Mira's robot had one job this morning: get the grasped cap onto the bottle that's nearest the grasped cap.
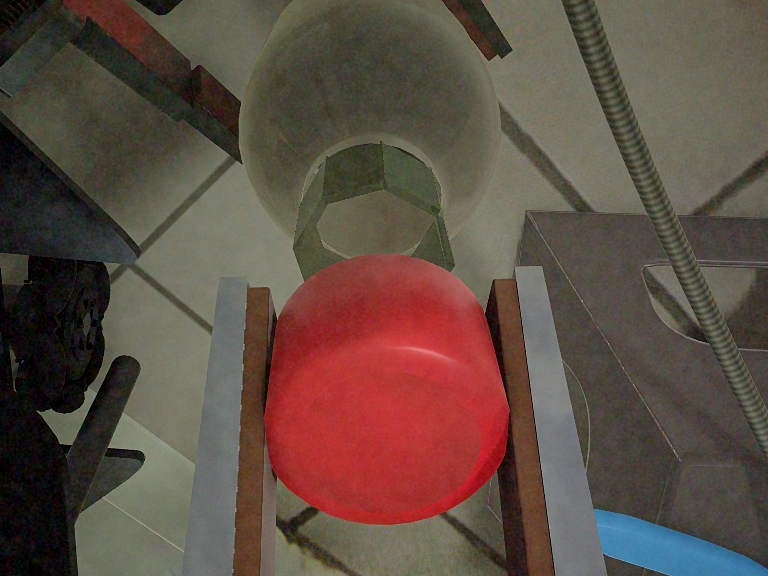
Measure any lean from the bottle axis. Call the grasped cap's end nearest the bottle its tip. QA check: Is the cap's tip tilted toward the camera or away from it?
The tip is tilted 3.9° toward the camera.
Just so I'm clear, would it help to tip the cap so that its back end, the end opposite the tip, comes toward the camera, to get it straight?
Yes
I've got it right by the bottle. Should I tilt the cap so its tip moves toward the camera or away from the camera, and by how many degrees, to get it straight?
Tip away from the camera, 3.9°
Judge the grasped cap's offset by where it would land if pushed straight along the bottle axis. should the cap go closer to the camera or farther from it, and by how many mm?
closer to the camera, 6.3 mm
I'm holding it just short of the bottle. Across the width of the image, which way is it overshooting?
To the right.
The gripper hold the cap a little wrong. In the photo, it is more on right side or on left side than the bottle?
Right side
